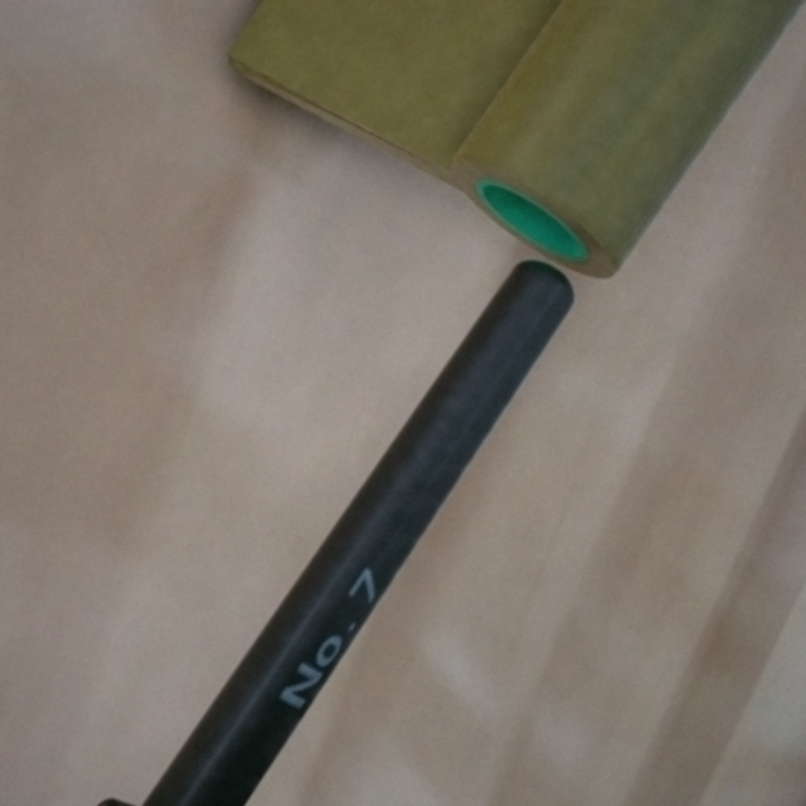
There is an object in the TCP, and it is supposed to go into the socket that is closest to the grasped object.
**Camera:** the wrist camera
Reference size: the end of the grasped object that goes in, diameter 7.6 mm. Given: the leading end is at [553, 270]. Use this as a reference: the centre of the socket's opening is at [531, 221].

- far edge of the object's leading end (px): [546, 279]
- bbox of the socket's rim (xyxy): [482, 185, 580, 256]
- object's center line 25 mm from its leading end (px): [414, 476]
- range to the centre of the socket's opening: 9.3 cm
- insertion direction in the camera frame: [0.57, -0.82, 0.00]
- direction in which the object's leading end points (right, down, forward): [0.56, -0.82, 0.14]
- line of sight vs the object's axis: 69°
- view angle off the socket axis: 76°
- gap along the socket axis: 3 mm
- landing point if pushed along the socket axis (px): [572, 244]

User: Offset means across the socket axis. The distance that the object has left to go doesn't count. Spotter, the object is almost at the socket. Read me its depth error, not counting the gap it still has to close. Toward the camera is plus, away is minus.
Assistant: +2 mm

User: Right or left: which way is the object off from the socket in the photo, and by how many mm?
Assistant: Right, 5 mm

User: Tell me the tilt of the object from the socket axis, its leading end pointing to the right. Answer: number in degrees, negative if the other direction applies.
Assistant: -1

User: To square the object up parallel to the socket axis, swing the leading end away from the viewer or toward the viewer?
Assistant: toward

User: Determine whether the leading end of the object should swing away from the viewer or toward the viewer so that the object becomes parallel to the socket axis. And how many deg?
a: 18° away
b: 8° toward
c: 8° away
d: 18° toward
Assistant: b
